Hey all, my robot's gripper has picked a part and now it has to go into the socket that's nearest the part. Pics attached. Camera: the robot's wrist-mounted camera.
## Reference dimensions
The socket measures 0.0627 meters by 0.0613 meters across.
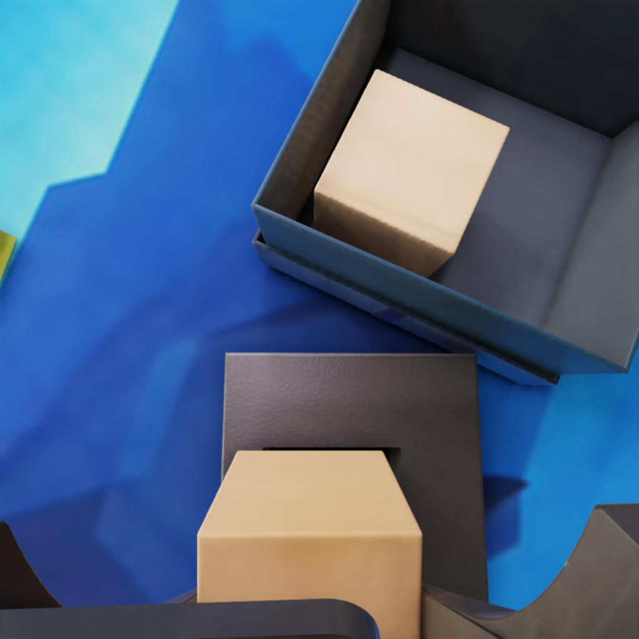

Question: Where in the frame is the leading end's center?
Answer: [309, 522]
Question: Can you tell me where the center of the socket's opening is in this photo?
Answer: [331, 522]
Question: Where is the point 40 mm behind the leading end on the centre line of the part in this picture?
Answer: [309, 591]
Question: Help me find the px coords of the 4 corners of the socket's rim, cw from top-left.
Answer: [262, 447], [401, 447], [404, 601], [258, 602]
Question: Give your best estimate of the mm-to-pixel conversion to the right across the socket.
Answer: 2.3
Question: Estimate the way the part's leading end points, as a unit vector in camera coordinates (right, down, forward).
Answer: [-0.02, -0.05, 1.00]
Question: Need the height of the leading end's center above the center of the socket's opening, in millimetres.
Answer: 11.0 mm
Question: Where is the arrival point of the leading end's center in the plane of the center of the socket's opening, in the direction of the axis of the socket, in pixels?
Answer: [309, 514]
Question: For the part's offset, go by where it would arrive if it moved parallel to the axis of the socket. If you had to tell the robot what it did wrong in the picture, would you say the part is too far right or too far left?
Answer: I'd say it's too far left.
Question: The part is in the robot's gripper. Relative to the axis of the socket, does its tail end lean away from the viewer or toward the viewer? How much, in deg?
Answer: away, 11°
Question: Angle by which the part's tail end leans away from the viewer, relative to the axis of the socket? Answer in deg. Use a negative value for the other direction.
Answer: 11
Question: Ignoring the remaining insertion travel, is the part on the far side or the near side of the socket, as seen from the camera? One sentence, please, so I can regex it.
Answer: It is on the near side.
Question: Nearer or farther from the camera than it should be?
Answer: nearer
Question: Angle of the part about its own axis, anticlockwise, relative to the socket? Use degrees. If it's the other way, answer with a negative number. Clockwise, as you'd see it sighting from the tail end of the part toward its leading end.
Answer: 0
